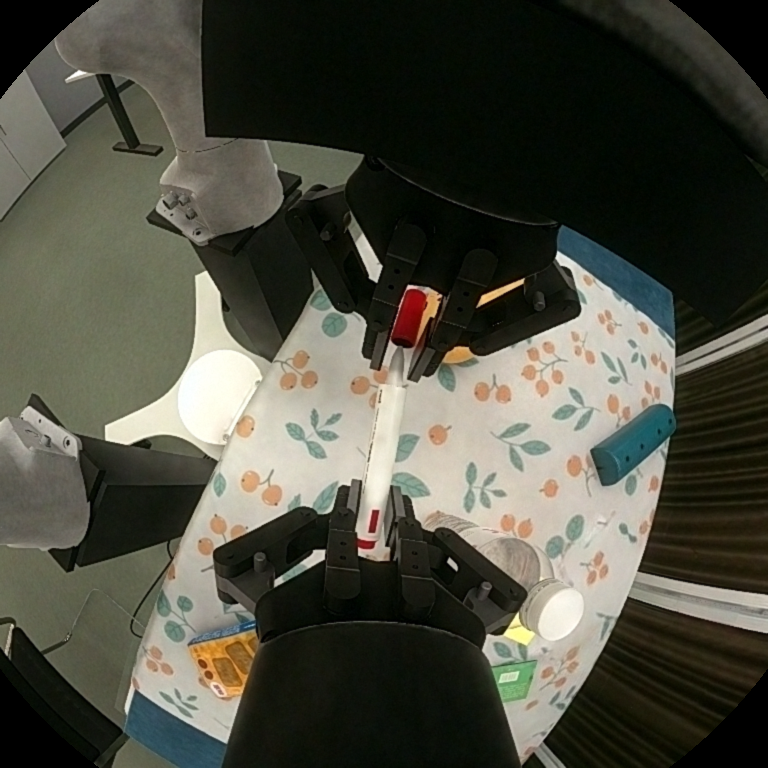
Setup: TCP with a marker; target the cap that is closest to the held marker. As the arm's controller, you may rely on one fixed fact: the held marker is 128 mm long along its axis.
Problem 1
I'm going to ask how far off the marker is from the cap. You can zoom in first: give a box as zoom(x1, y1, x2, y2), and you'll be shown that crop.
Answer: zoom(350, 310, 450, 410)
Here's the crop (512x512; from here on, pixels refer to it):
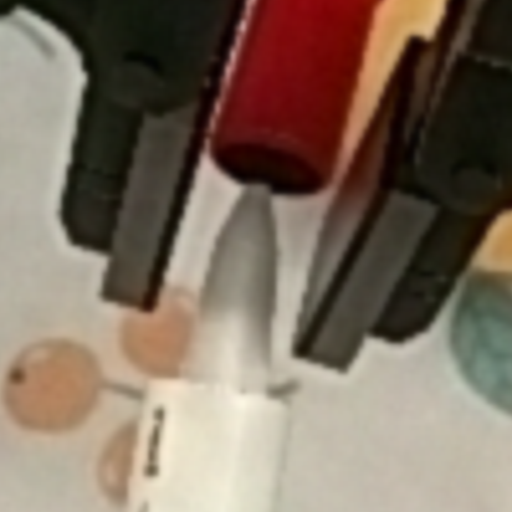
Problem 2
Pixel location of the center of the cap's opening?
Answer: (268, 170)
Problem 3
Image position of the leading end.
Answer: (257, 185)
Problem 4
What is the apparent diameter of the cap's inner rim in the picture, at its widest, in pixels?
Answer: 112 px
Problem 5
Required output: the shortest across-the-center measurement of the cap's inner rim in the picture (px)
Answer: 45 px
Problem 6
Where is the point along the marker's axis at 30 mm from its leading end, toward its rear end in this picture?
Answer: (215, 427)
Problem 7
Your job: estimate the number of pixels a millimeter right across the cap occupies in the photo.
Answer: 8.2
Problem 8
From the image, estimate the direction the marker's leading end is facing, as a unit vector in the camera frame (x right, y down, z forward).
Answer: [0.17, -0.98, 0.11]
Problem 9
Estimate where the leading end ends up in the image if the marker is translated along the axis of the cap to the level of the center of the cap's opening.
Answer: (262, 167)
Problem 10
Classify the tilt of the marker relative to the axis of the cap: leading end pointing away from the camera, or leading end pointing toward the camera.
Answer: Toward
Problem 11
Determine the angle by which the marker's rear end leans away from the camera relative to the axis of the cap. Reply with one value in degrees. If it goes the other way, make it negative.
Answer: 10
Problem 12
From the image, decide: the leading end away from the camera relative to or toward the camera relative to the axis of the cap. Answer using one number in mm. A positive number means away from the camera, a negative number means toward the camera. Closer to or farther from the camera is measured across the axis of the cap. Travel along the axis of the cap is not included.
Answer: -1
